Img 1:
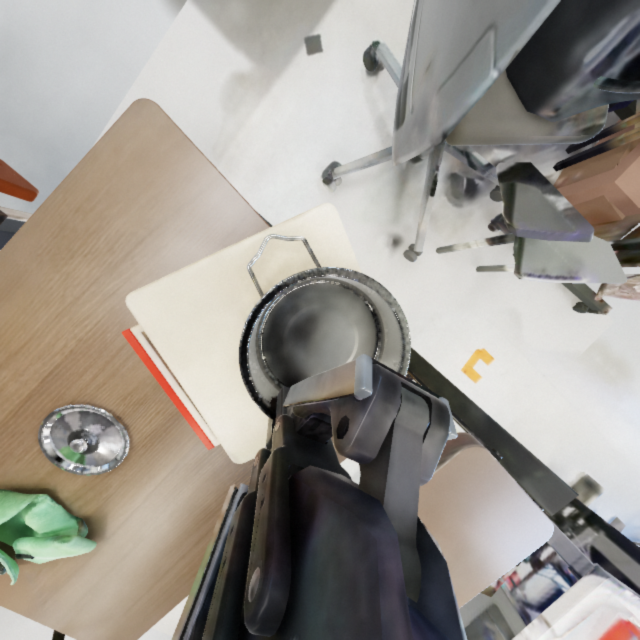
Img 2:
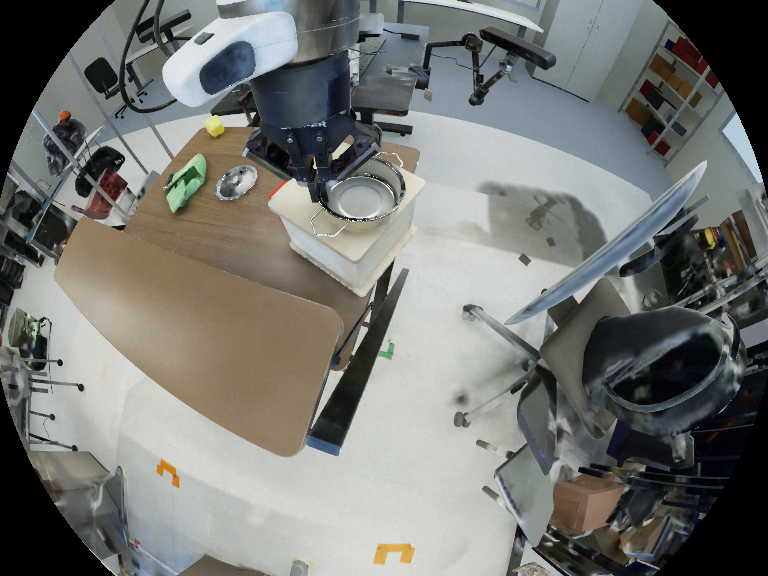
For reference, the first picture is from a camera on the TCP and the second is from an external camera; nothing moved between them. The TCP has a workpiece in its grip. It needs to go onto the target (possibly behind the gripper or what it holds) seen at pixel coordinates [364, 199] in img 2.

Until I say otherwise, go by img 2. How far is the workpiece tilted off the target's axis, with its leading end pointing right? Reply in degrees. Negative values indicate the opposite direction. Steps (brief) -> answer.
Leading end at (360, 201)
30 mm back along its center line: (360, 185)
If it were straight, that would be at (359, 184)
The difference has a component of 1.1 px right
At about 0.92 px/mm, that's 1.1 / 0.92 = 1.2 mm
Its rear end leans asin(1.2 / 30) = 2° that way, so its leading end points left
Answer: -2

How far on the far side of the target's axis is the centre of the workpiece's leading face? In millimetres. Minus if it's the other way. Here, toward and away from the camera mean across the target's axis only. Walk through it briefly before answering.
Img 2: leading end at (360, 201), target at (364, 199)
Img 1: leading end at (321, 341), target at (316, 330)
Let g be the gap along the axis, d the offset away from img 2's camera, and s the offset to the right in img 2
s ≈ -5.2 mm
In img 2 it looks -2.4 mm out along the axis: 0.65 g + 0.76 d + 0.01 s = -2.4
In img 1 it looks 8.3 mm out along the axis: 0.26 g - 0.65 d - 0.71 s = 8.3
Solving: g = 3.2 mm, d = -5.8 mm
Answer: -5.8

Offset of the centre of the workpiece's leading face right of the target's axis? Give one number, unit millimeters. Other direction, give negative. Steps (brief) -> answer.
Leading end at (360, 201), target at (364, 199)
Gap along the axis ≈ 3.1 mm
Pushed straight on, it lands at (360, 203)
Its miss has a component of 4.4 px left
Scale that way ≈ 0.83 px/mm
Offset = 4.4 / 0.83 = 5.3 mm
Answer: -5.3

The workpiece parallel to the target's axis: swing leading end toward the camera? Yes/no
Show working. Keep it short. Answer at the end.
Leading end at (360, 201)
30 mm back along its center line: (360, 185)
If it were straight, that would be at (359, 184)
The difference has a component of 0.7 px toward the camera
At about 0.65 px/mm, that's 0.7 / 0.65 = 1.1 mm
Its rear end leans asin(1.1 / 30) = 2° that way, so its leading end points away from the camera
Answer: Yes
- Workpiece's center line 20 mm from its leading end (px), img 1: (326, 350)
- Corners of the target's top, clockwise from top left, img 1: (201, 258), (333, 196), (409, 389), (303, 438)
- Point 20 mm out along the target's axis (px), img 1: (319, 338)
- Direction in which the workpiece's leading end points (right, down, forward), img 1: [-0.15, -0.18, 0.97]
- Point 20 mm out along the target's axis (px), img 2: (364, 188)
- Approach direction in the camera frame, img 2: [-0.03, 0.37, 0.93]
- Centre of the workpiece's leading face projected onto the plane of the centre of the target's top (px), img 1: (321, 340)

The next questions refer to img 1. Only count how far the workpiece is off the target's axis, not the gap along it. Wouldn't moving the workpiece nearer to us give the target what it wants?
Yes

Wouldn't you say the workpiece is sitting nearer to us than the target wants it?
No
